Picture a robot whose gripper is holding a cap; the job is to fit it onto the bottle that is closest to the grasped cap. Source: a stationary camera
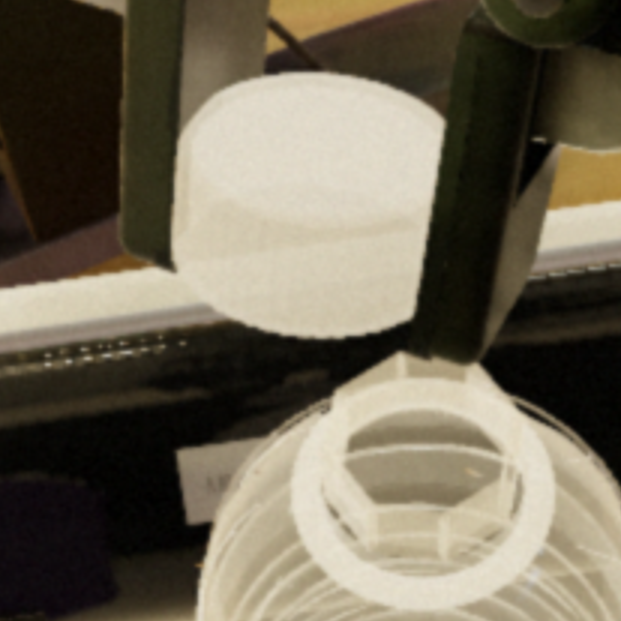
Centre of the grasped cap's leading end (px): (310, 252)
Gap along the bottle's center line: 3.01 cm
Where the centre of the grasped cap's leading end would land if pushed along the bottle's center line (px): (323, 403)
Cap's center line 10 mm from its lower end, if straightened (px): (305, 192)
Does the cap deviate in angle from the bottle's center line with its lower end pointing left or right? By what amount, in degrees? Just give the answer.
Left, 8°
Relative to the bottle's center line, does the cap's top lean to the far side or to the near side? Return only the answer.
Far side
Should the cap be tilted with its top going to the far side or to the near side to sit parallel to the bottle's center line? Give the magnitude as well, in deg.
Near side, 18°
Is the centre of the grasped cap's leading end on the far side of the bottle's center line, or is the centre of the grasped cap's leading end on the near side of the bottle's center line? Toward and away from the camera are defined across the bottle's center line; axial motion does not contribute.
Far side
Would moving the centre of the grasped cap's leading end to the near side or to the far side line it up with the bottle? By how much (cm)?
Near side, 0.50 cm
